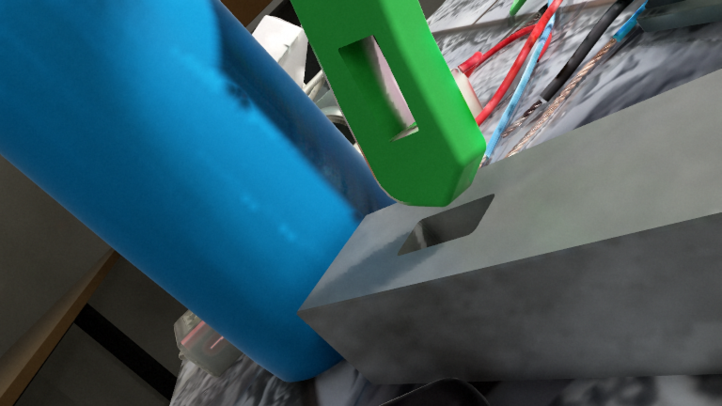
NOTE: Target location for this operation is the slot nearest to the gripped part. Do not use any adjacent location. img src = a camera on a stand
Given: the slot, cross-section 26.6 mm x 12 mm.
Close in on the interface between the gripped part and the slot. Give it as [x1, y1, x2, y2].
[210, 0, 610, 400]
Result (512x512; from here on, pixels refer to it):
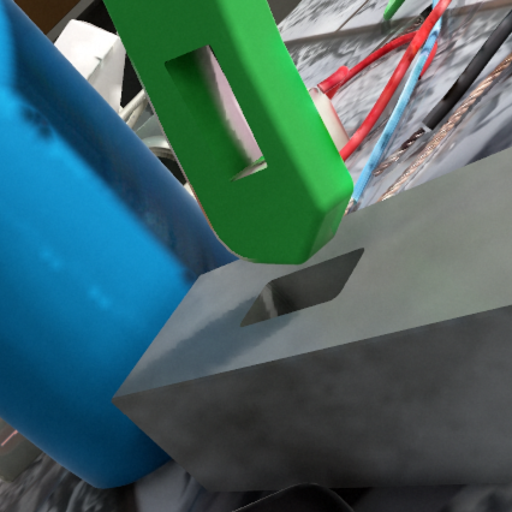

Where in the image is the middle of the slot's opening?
(298, 289)

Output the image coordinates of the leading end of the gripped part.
(299, 255)

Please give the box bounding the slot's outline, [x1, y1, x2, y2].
[236, 245, 367, 328]

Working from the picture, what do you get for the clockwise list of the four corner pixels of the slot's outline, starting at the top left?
(267, 281), (367, 245), (336, 298), (236, 328)

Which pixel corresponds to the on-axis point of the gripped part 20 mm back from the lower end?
(250, 146)

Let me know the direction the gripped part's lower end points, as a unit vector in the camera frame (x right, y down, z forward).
[0.42, 0.87, 0.24]

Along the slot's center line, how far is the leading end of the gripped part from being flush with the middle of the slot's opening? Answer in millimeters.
4.5 mm

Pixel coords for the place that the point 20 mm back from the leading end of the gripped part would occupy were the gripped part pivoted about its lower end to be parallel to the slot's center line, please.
(217, 169)

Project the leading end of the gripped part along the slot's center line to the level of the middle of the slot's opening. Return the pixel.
(316, 273)

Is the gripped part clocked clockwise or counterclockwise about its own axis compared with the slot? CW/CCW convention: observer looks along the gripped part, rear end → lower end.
counterclockwise

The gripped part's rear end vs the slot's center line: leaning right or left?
right

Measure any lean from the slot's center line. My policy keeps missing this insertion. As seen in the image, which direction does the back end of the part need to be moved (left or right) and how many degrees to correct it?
Left, 18 degrees
